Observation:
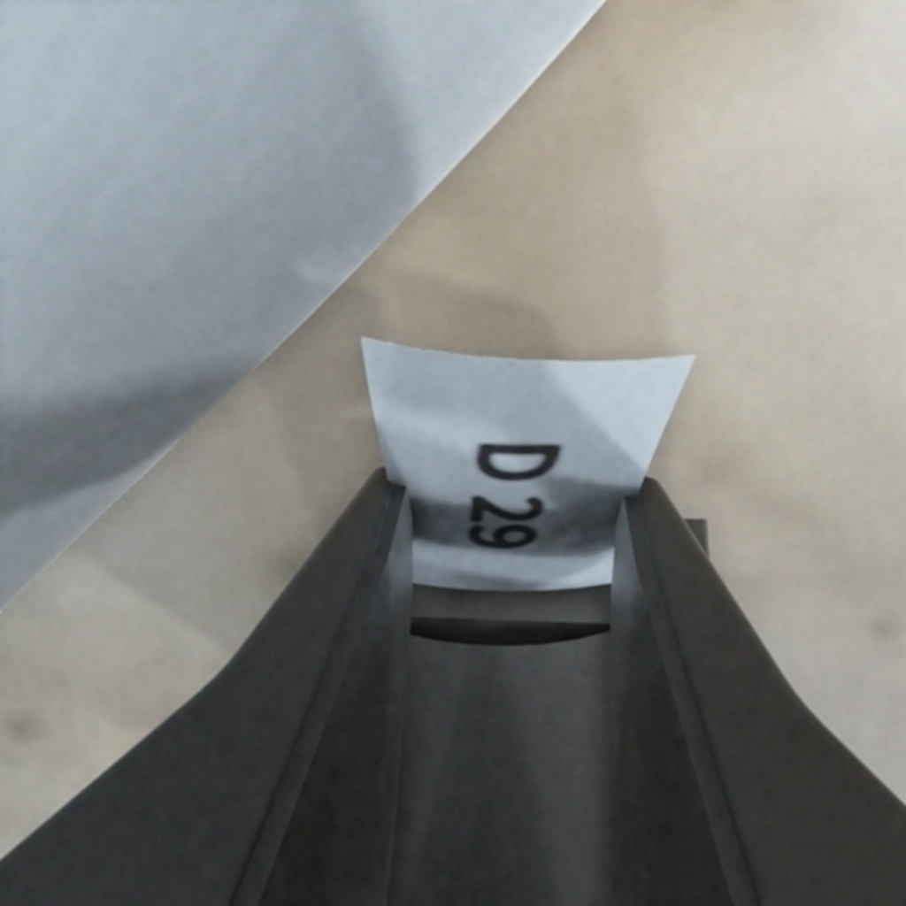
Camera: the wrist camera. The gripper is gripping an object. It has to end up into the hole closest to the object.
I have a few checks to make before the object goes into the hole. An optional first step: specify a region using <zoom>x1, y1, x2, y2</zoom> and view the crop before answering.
<zoom>300, 290, 710, 700</zoom>
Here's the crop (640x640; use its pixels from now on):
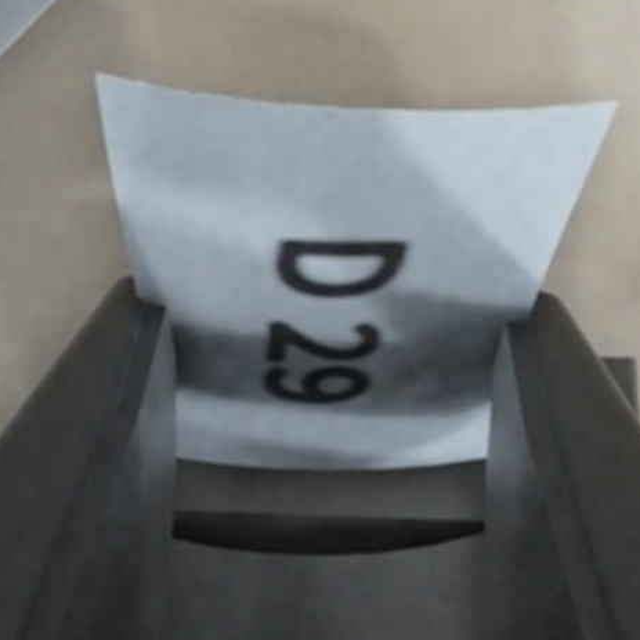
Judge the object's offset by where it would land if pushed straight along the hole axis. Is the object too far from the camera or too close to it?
Too far from the camera, by 3.5 mm.
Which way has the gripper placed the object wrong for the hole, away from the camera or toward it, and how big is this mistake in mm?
Away from the camera, 3.5 mm.
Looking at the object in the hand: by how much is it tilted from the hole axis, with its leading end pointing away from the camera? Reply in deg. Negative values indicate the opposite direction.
1.3
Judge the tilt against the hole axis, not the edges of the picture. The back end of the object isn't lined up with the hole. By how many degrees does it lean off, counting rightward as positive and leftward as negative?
+4.3°
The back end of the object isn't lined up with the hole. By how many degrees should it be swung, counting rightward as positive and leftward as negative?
-4.3°
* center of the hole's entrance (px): (317, 535)
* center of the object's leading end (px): (324, 464)
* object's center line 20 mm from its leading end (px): (341, 310)
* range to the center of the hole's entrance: 9.6 cm
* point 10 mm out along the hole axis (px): (308, 470)
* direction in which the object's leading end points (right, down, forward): [0.01, 0.47, 0.88]
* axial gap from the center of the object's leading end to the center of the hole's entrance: 1.7 mm
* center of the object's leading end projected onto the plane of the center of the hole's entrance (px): (325, 475)
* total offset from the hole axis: 3.6 mm
